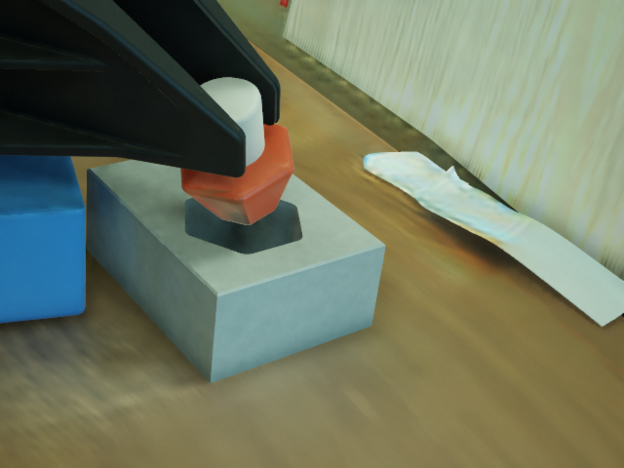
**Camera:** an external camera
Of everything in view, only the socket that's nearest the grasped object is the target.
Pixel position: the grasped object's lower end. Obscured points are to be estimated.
(246, 203)
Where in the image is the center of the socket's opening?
(242, 219)
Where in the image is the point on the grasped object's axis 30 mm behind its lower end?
(223, 107)
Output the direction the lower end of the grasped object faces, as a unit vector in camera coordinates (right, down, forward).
[0.13, 0.68, 0.72]
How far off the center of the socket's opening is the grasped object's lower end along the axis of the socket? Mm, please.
4.6 mm
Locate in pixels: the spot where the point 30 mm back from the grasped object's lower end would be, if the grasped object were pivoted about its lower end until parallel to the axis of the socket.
(257, 88)
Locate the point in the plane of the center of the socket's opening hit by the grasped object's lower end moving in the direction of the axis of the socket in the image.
(245, 219)
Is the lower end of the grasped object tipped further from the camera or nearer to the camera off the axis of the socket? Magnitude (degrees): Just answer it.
Further, 16°
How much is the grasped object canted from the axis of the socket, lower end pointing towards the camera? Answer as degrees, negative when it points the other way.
-16
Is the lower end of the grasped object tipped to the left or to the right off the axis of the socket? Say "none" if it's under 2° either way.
Right
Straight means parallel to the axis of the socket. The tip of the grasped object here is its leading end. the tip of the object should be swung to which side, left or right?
left
